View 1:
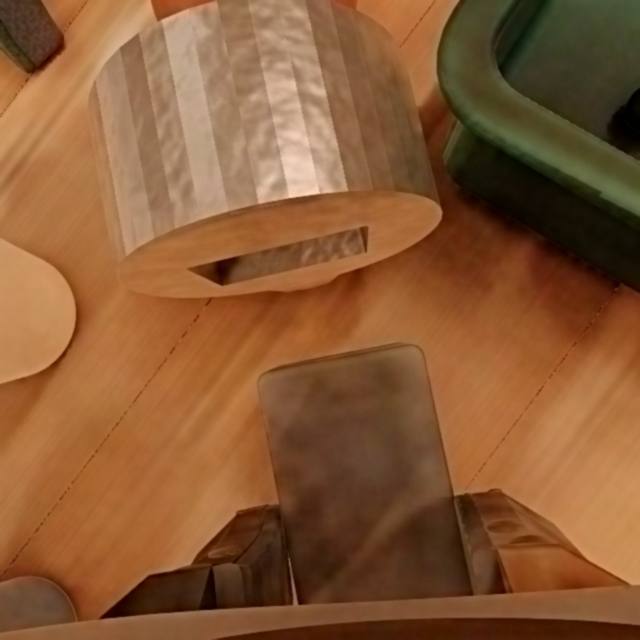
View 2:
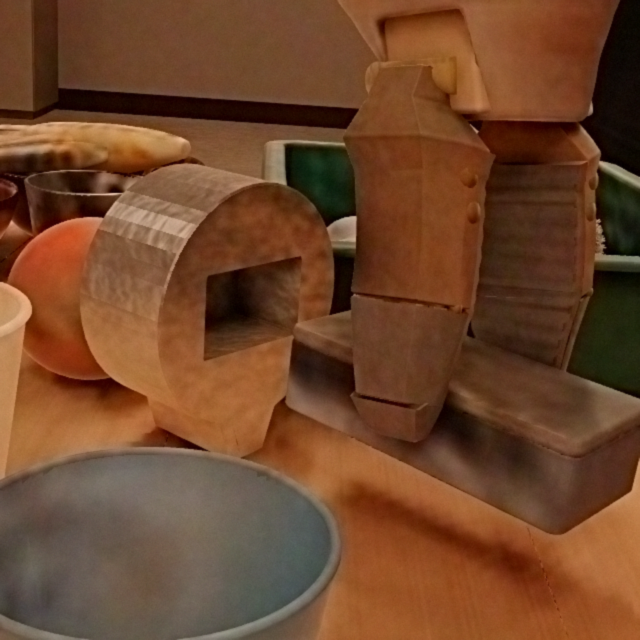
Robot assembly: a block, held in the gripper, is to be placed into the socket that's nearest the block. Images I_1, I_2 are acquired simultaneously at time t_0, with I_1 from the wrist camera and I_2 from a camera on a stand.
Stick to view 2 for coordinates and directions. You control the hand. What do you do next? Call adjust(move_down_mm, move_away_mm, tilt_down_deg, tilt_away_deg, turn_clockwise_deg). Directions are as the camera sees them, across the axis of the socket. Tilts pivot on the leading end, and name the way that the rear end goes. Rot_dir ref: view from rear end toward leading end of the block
adjust(-6.8, -13.7, -3, 0, -1)
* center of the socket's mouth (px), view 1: (285, 259)
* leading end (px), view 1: (338, 355)
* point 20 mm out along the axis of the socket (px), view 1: (297, 319)
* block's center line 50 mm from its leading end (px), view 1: (366, 499)
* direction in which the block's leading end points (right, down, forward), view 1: [-0.19, -0.98, 0.04]
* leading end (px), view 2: (331, 351)
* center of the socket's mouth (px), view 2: (254, 306)
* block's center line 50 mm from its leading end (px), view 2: (431, 393)
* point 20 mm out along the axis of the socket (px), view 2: (290, 318)
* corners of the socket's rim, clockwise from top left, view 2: (206, 276), (302, 255), (296, 333), (203, 361)
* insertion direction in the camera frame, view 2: [-0.75, -0.25, 0.61]
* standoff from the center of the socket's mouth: 34.3 mm
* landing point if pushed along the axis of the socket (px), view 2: (269, 329)
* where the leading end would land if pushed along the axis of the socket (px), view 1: (317, 260)
